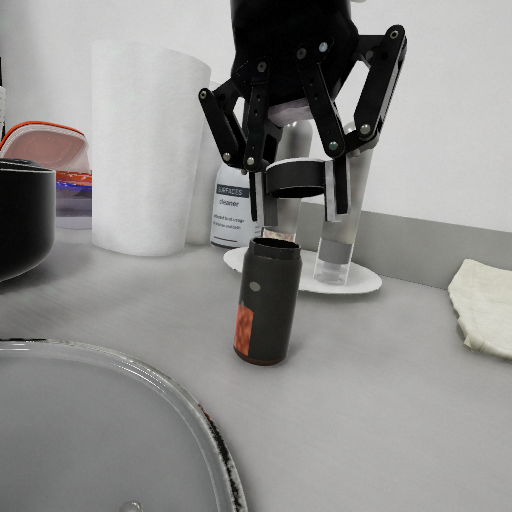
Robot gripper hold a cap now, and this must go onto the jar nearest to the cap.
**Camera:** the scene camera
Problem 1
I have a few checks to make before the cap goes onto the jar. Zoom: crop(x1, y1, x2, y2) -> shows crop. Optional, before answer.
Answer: crop(220, 130, 350, 260)
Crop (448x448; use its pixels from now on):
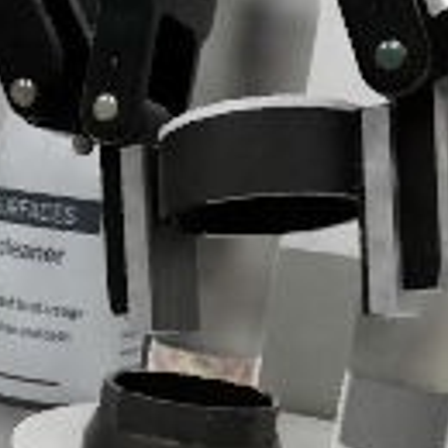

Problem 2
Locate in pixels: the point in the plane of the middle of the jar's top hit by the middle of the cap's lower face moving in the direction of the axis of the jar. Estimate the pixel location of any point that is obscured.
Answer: (241, 394)

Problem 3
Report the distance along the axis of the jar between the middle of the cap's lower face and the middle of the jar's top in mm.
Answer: 35.0 mm

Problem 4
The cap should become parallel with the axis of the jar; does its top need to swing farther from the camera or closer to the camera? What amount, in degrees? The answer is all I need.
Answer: closer, 12°

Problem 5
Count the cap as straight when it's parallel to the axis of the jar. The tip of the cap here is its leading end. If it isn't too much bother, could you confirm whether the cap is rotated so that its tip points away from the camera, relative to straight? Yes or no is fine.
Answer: No

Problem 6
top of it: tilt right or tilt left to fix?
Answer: right

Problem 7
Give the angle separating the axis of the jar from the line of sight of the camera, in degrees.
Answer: 80°

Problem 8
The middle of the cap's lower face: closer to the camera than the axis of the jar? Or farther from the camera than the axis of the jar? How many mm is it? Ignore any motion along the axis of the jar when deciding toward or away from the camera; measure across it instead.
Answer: Can't tell exactly from this view: somewhere between 3.0 mm closer and 13.0 mm farther. A closer look or another angle would help.

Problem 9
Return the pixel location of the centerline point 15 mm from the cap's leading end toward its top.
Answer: (265, 138)

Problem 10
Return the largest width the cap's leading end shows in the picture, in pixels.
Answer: 218 px

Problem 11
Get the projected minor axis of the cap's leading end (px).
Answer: 43 px

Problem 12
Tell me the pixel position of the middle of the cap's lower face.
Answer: (269, 216)

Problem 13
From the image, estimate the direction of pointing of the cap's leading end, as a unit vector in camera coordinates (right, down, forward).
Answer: [0.04, 1.00, 0.00]

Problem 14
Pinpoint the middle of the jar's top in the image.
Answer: (191, 389)

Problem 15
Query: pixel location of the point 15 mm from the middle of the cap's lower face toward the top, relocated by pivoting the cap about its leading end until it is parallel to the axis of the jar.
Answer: (281, 136)

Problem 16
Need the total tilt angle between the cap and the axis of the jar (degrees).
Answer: 16°
